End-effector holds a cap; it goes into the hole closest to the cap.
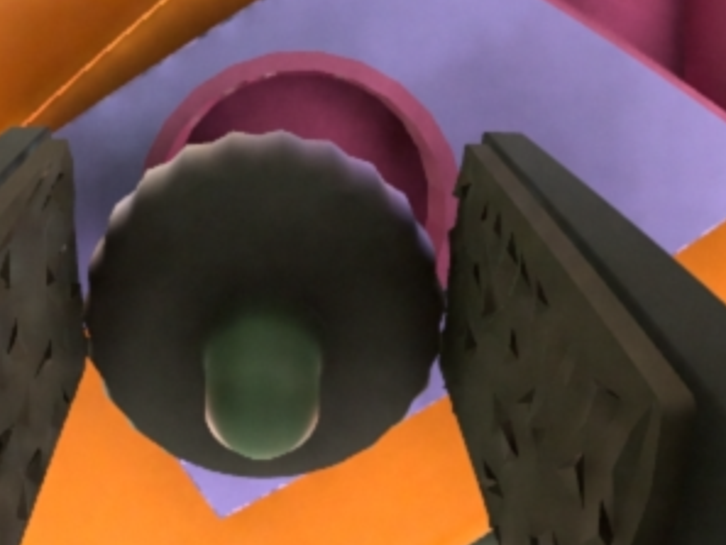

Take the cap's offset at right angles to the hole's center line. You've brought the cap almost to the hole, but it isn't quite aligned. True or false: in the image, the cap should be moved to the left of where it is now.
False
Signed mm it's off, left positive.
3.9 mm
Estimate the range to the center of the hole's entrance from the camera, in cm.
10.8 cm
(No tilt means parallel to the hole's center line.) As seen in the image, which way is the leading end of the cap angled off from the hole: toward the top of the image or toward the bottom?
top
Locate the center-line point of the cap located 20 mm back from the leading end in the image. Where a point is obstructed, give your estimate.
[262, 398]
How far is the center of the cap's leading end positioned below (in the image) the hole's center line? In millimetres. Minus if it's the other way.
+4.6
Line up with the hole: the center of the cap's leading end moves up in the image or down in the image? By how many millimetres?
up, 4.6 mm
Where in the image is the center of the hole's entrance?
[300, 217]
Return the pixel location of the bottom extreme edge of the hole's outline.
[299, 357]
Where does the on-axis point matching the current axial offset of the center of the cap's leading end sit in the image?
[302, 251]
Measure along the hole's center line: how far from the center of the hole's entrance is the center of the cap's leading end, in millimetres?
Unclear from nearly end-on: about 17 to 29 mm. A side view would help.
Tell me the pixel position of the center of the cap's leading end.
[264, 294]
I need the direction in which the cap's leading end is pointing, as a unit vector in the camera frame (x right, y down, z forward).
[0.02, -0.39, 0.92]
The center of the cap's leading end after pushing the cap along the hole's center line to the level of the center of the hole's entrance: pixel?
[270, 252]
